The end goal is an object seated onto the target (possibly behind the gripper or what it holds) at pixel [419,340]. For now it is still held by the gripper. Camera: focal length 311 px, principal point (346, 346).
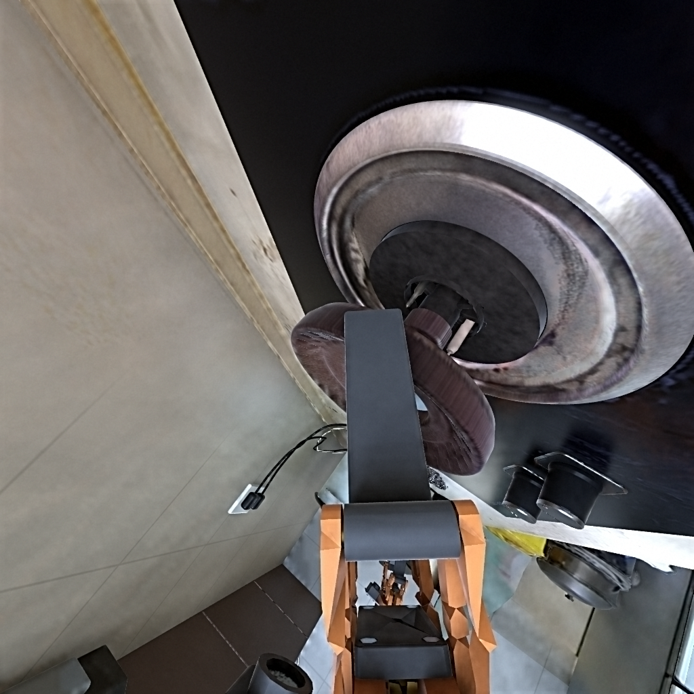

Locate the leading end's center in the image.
(392, 379)
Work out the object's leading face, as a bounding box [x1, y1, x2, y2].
[314, 301, 495, 445]
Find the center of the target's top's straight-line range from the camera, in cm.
19.2 cm
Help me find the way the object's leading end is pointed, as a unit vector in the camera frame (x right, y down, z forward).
[0.60, -0.71, 0.37]
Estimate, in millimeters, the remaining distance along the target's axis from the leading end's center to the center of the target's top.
30 mm
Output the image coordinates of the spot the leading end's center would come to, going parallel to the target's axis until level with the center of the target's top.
(419, 340)
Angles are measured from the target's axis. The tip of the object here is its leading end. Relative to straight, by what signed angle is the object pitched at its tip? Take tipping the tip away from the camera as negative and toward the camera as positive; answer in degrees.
-4°
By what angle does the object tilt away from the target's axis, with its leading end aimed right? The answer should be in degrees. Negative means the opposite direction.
1
